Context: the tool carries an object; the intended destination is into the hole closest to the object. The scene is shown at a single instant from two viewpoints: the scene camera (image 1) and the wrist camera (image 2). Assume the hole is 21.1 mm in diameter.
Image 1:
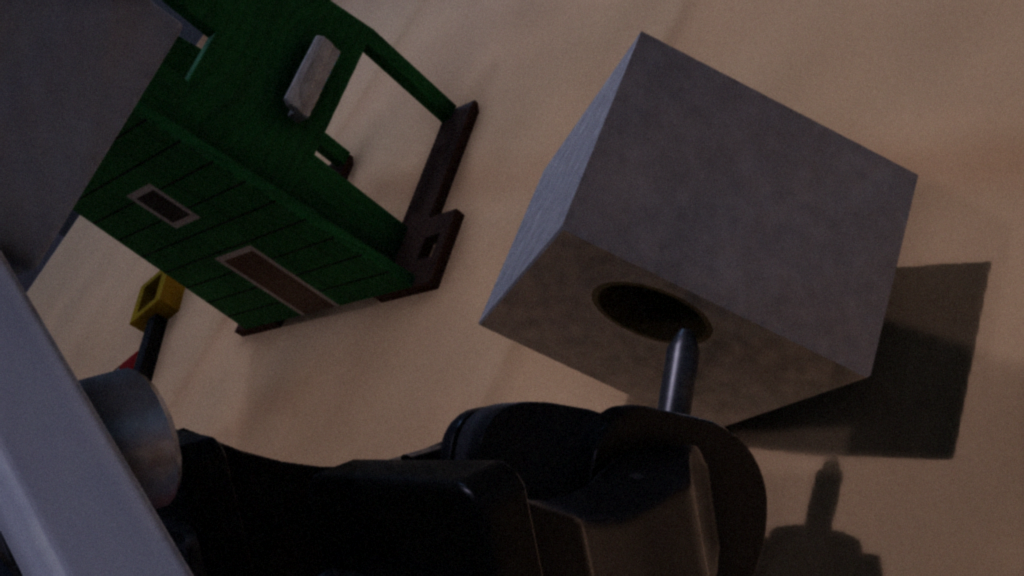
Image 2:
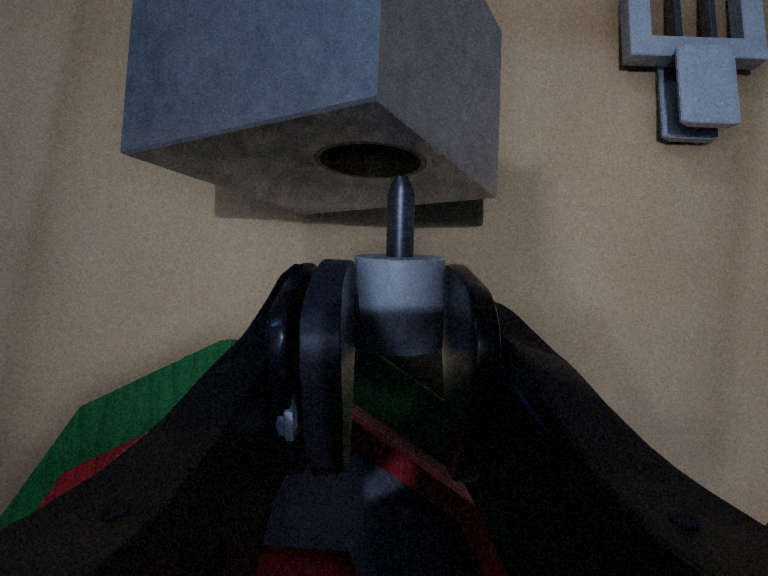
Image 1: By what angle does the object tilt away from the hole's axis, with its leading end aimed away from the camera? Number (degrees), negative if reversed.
-8
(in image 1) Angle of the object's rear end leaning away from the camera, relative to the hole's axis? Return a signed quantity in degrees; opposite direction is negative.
8
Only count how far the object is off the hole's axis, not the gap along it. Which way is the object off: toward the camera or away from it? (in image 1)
Toward the camera, 2 mm.
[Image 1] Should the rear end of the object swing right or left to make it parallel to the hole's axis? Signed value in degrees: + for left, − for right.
9
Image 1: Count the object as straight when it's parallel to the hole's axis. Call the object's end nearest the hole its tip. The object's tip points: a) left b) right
a
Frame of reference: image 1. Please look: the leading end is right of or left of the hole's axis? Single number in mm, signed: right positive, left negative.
7
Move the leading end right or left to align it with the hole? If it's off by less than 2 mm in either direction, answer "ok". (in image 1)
Left
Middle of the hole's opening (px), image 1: (651, 314)
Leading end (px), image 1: (686, 329)
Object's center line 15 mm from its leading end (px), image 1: (674, 408)
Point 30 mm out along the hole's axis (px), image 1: (599, 461)
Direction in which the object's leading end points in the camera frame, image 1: [0.20, -0.94, 0.28]
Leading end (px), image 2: (401, 175)
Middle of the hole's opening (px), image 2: (370, 162)
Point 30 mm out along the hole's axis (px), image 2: (363, 306)
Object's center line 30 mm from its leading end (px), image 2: (398, 312)
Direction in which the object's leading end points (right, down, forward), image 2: [0.02, -0.99, -0.14]
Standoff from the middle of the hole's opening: 2 mm
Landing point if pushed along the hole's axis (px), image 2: (401, 168)
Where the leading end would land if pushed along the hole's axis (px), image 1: (689, 322)
